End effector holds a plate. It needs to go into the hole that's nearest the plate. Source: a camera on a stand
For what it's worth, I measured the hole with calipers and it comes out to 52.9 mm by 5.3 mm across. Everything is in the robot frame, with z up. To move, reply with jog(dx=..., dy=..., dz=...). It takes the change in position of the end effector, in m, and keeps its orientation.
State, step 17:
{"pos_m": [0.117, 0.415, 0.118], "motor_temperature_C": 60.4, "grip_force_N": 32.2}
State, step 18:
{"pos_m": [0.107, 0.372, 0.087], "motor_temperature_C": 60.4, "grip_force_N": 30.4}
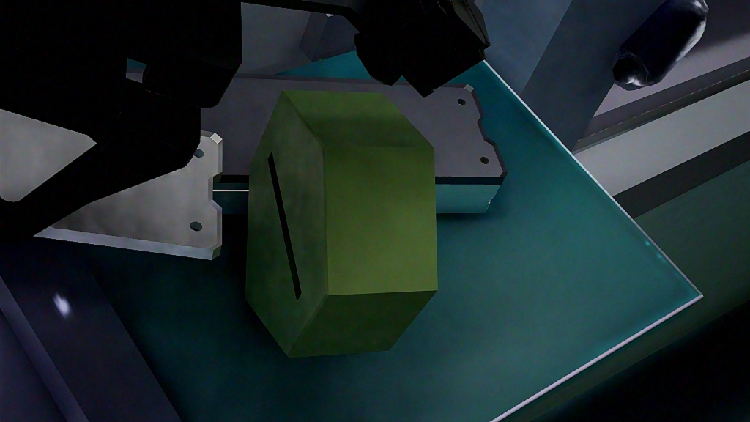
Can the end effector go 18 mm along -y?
jog(dx=0.000, dy=-0.018, dz=0.000)
